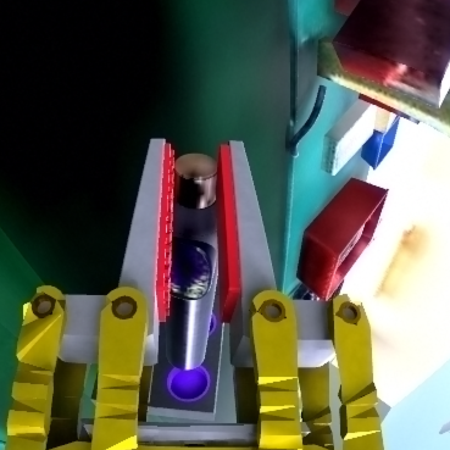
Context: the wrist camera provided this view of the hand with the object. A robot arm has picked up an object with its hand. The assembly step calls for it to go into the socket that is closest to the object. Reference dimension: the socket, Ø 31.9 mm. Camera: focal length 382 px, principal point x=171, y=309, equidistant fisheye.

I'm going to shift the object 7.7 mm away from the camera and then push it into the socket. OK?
No. Swing the object's tail end 6° left, pivoting on its leading end. Then make that move, and slide it straight in.

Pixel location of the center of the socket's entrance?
x=188, y=381

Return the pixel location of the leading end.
x=185, y=353

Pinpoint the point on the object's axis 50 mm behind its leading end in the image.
x=188, y=313

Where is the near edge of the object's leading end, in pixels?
x=188, y=370

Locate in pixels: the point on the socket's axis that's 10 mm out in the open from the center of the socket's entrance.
x=187, y=376

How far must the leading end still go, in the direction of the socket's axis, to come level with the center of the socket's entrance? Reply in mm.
Unclear from this far: about 42 to 75 mm. A closer look would settle it.

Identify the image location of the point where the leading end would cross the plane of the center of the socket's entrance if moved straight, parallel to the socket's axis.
x=191, y=389
